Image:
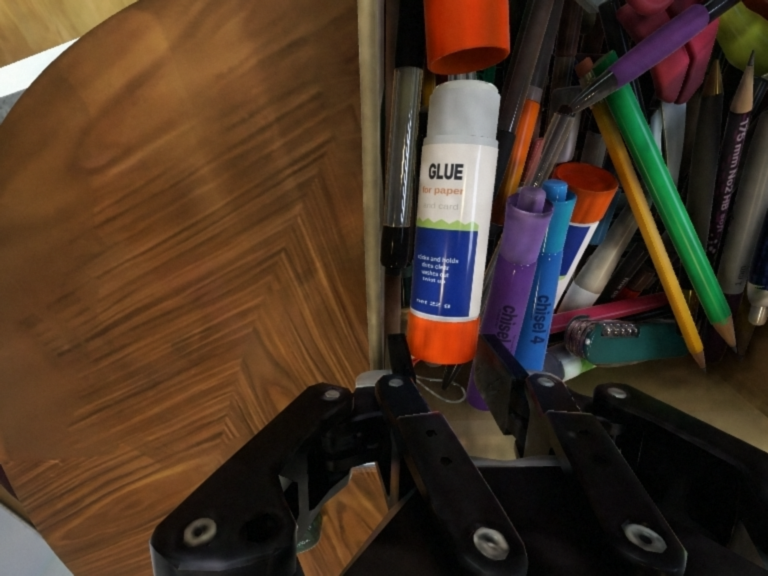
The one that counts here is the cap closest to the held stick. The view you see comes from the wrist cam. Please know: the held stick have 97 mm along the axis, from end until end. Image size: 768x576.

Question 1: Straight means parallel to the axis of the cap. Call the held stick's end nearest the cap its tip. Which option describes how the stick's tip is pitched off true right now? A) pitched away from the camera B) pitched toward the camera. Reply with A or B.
A
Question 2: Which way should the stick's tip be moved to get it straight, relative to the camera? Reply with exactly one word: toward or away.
toward
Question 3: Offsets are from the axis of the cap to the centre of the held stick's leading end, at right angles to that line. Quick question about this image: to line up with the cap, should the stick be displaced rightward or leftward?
It should be displaced rightward.
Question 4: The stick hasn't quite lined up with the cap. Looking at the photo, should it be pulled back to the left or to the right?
It should be pulled back to the right.
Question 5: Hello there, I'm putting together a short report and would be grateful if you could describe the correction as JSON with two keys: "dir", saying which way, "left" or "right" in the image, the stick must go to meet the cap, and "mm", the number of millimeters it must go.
{"dir": "right", "mm": 1}
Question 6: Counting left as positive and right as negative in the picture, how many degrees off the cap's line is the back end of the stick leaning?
9°
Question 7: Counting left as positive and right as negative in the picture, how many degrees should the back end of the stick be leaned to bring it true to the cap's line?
-9°
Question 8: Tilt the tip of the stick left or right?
Left
